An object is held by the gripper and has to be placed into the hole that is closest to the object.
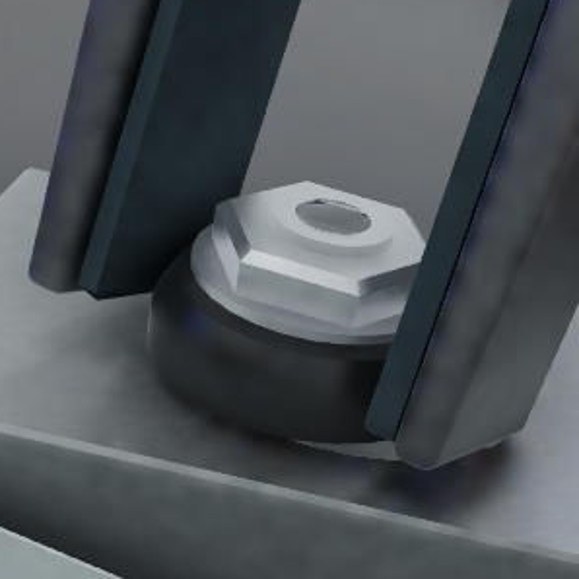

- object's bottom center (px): (306, 357)
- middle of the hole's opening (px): (356, 373)
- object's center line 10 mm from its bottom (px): (324, 265)
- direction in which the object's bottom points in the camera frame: [-0.25, 0.84, 0.48]
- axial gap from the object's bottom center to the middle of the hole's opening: 2 mm
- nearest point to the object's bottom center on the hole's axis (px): (360, 354)
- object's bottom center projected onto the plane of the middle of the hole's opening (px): (303, 375)
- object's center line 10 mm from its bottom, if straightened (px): (325, 262)
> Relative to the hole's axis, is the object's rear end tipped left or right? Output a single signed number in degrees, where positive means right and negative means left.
0
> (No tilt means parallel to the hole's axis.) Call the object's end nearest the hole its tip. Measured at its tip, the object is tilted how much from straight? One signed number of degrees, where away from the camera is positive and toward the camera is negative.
+4°
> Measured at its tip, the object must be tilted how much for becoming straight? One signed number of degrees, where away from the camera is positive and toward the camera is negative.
-4°
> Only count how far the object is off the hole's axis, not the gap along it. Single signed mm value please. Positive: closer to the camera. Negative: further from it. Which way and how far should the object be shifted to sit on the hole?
-3
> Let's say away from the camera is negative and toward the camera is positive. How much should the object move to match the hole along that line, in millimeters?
-3 mm
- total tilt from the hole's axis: 4°
